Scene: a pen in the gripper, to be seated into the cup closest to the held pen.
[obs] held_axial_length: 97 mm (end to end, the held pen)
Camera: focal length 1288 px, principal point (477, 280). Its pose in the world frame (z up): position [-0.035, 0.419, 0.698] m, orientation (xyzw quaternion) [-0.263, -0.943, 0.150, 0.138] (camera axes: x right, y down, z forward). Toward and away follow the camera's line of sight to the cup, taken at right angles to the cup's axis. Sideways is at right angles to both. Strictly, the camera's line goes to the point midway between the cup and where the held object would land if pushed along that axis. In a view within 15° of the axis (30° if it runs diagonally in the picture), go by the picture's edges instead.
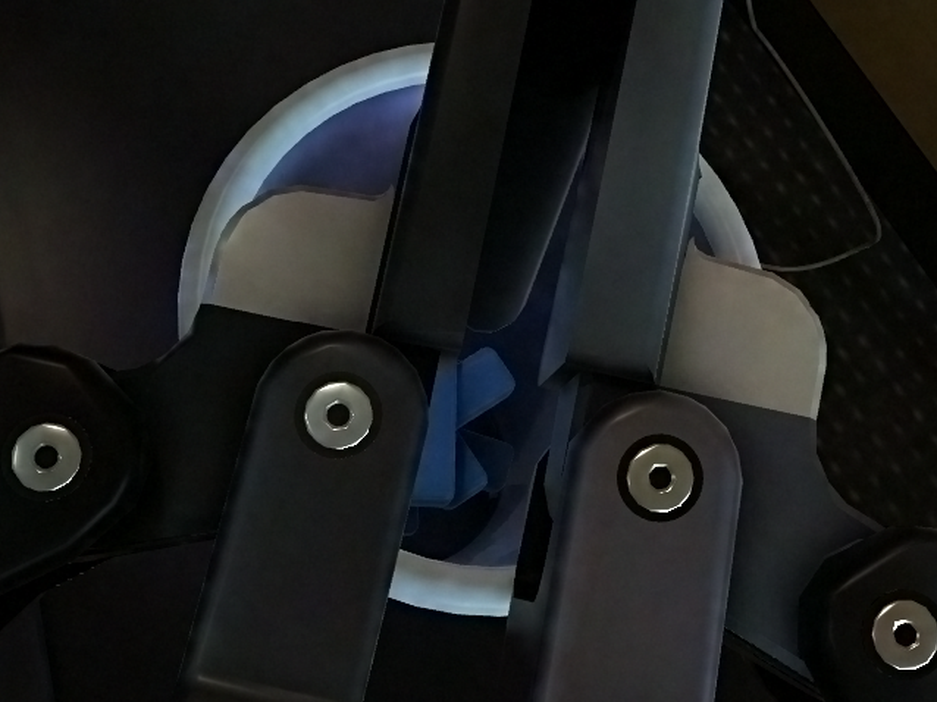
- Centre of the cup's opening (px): (490, 299)
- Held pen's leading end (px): (484, 303)
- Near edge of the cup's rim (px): (357, 538)
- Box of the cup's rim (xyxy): [215, 62, 746, 574]
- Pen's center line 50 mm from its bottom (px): (534, 131)
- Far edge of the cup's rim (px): (603, 97)
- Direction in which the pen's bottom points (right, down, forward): [-0.10, 0.38, 0.92]
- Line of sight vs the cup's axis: 23°
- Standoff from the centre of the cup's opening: 6.8 mm
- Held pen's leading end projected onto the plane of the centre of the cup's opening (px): (475, 319)
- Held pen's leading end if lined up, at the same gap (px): (499, 282)

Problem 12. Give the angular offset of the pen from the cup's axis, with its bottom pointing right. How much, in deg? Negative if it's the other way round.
5

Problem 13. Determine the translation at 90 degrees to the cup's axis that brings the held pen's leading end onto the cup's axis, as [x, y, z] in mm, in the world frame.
[-3.7, -1.5, 0.0]

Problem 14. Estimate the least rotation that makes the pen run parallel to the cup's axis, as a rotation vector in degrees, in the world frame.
[-3, -3, 0]

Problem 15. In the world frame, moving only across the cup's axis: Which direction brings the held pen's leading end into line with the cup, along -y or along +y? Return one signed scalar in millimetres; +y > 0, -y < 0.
-1.5

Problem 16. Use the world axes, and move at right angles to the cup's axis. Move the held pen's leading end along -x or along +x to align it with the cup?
-x

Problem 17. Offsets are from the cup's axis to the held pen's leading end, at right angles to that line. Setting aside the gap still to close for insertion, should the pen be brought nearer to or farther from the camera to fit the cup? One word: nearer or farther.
farther
